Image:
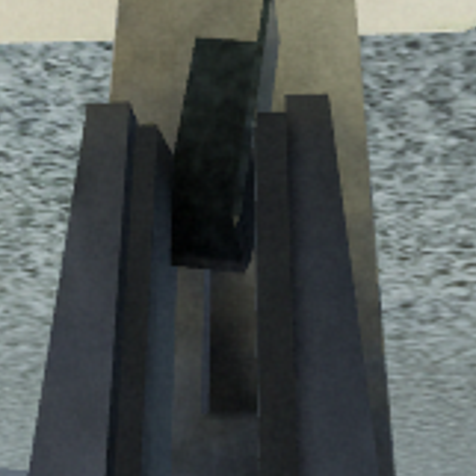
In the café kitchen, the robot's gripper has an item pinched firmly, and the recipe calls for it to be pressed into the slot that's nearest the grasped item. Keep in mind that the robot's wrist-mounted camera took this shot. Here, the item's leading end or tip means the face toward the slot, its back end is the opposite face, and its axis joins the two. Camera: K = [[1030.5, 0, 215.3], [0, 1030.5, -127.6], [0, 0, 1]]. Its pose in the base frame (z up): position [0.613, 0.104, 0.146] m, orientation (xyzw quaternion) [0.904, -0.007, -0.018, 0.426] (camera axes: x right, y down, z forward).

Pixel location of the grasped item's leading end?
(221, 148)
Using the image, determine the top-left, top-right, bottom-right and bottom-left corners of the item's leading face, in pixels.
(196, 40), (280, 46), (251, 276), (154, 265)
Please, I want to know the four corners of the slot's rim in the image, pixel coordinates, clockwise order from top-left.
(206, 179), (302, 176), (311, 412), (200, 413)
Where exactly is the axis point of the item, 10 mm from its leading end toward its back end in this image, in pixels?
(210, 102)
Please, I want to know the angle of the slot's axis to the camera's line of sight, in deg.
18°
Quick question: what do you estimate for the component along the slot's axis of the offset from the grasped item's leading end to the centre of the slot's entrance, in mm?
32 mm
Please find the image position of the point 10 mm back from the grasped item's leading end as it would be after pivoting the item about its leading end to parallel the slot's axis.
(210, 103)
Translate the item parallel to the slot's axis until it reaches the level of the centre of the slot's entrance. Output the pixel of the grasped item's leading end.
(248, 256)
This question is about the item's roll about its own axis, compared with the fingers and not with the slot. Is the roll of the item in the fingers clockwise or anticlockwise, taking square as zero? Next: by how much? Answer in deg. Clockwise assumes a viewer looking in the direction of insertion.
Clockwise, 8°
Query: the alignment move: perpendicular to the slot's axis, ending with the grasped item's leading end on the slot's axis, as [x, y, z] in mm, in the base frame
[0.8, 0.1, 3.7]
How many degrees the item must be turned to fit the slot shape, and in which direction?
8° counterclockwise
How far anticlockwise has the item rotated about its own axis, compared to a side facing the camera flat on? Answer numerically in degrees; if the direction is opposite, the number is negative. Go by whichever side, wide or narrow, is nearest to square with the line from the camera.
-22
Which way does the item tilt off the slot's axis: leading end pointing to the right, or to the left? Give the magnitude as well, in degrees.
0°
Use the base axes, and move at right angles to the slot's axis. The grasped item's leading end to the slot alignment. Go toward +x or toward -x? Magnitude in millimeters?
+x, 1 mm
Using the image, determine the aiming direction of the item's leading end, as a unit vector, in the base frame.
[0.09, -1.00, 0.01]
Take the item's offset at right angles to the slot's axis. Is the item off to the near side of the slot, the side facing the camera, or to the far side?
far
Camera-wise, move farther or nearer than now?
Nearer
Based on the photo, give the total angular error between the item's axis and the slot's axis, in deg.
1°
